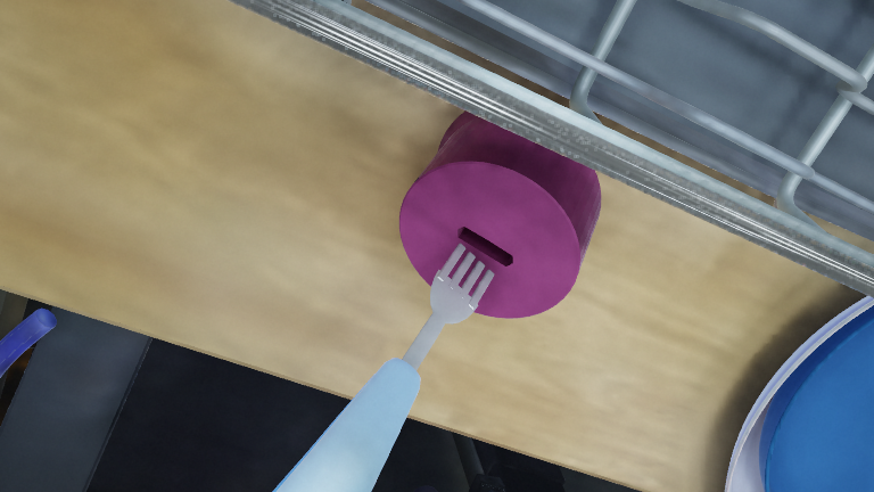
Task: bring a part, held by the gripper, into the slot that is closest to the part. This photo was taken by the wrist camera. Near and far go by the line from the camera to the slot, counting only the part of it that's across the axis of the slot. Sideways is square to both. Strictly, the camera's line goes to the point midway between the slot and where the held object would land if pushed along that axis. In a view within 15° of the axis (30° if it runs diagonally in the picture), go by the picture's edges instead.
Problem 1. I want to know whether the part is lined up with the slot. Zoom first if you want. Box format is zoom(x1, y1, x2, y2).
zoom(370, 210, 570, 410)
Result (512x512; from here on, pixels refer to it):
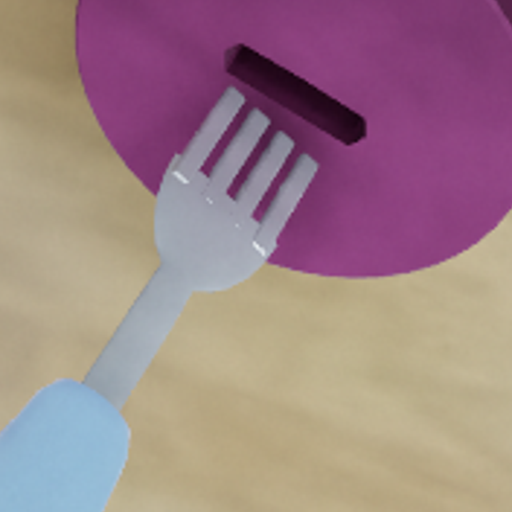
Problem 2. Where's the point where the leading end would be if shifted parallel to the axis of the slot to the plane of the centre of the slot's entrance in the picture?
[279, 116]
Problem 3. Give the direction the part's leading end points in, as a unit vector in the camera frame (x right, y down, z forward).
[0.43, -0.60, 0.67]
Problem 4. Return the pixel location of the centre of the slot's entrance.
[294, 94]
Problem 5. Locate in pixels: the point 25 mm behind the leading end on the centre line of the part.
[201, 241]
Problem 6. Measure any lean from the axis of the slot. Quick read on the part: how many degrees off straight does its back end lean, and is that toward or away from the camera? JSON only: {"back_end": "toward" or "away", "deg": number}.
{"back_end": "away", "deg": 5}
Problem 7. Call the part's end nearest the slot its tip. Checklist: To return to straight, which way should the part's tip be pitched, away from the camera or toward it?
The tip should be pitched 5° away from the camera.
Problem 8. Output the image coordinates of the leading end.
[273, 125]
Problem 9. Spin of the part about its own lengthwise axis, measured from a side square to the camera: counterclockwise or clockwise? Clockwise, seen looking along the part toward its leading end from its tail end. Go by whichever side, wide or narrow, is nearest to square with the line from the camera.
clockwise
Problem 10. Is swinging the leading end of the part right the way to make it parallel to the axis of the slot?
no
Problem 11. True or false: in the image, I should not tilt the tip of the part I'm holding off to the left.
False
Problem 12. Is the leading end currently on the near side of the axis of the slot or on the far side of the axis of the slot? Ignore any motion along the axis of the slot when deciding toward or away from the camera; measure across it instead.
far side
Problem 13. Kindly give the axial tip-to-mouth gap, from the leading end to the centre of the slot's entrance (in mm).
2
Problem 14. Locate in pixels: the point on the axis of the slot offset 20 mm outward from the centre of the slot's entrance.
[247, 179]
